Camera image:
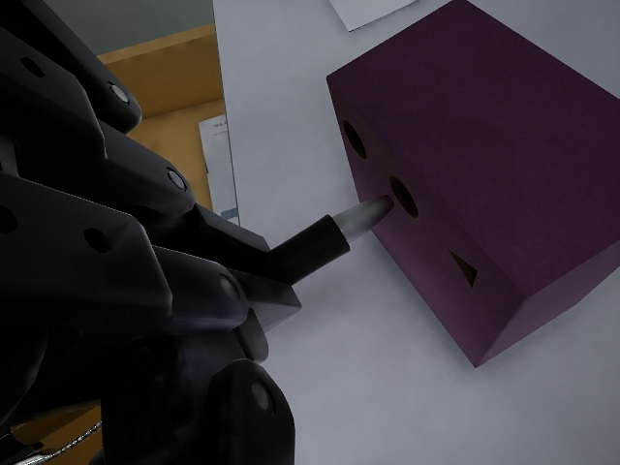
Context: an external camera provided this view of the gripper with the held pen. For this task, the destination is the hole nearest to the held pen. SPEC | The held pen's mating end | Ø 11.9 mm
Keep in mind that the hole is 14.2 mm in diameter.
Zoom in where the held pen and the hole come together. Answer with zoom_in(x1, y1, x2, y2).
zoom_in(250, 110, 500, 360)
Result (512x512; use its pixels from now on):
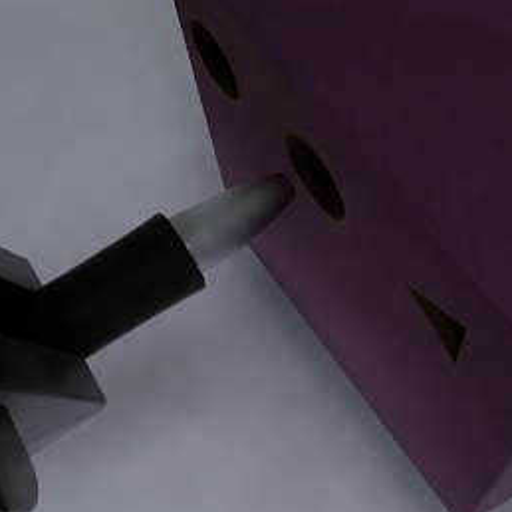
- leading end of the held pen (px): (289, 183)
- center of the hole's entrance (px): (314, 177)
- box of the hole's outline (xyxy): [285, 133, 345, 220]
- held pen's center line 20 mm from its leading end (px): (163, 261)
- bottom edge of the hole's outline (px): (341, 220)
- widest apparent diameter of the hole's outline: 102 px
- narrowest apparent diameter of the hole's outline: 28 px
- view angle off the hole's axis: 75 degrees
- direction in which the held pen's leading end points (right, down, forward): [0.85, -0.52, 0.04]
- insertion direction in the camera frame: [0.85, -0.53, 0.03]
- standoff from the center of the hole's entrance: 4.3 mm
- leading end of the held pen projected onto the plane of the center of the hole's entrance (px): (316, 166)
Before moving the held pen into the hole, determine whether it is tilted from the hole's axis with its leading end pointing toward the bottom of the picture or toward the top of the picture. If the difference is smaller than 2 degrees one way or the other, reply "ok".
ok
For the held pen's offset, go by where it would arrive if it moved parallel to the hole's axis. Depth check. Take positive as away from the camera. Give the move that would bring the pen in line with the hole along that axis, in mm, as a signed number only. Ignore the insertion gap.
+3.7
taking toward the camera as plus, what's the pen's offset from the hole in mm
+3.7 mm
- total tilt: 0 degrees
